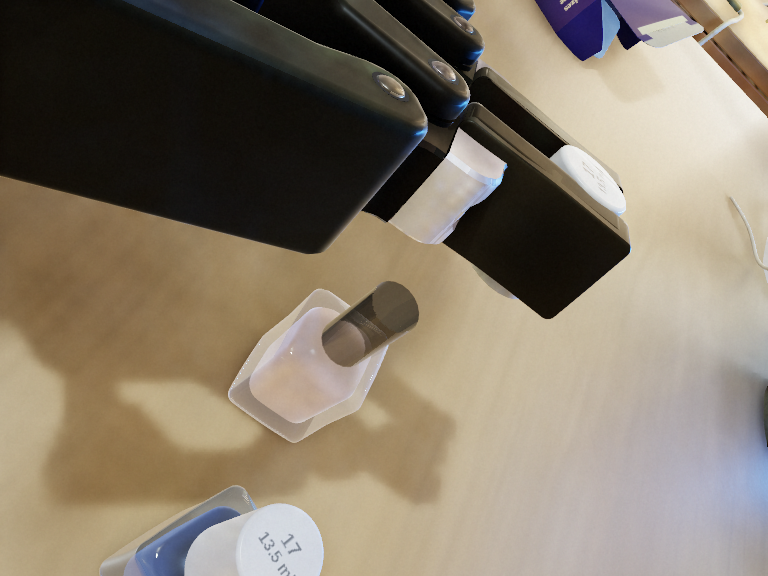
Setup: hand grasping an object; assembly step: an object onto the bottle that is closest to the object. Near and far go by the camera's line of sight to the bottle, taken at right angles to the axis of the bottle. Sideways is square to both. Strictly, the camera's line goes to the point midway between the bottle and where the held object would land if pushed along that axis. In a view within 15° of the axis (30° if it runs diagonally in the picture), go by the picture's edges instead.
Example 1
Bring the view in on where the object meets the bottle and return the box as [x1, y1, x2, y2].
[230, 30, 600, 400]
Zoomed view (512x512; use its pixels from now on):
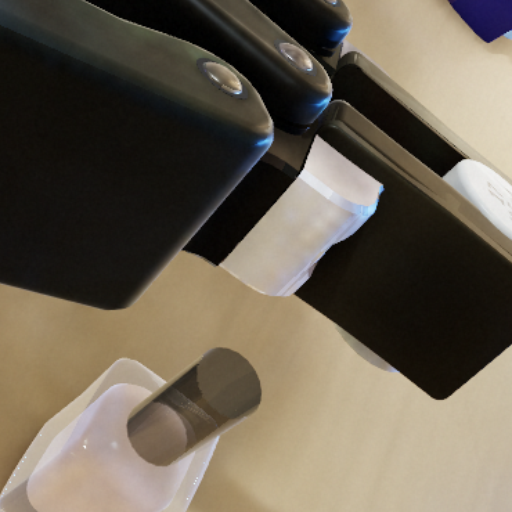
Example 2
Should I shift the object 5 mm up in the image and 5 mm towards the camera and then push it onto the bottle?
No. Tilt the object's back end 8 degrees down in the image and 13 degrees towards the camera, pivoting on its leading end. Then make that move, and guide it straight on.
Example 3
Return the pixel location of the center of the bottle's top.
[229, 382]
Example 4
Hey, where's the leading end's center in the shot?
[367, 326]
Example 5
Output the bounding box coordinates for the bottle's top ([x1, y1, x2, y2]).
[196, 347, 262, 419]
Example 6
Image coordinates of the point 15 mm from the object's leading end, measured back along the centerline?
[439, 262]
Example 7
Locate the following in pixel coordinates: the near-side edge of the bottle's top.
[204, 399]
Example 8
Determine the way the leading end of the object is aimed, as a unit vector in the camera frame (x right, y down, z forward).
[-0.58, 0.58, 0.57]
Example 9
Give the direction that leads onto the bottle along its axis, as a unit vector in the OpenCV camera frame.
[-0.53, 0.40, 0.74]
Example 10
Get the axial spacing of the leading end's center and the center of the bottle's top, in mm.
27
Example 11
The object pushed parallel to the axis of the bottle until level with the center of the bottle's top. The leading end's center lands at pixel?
[265, 393]
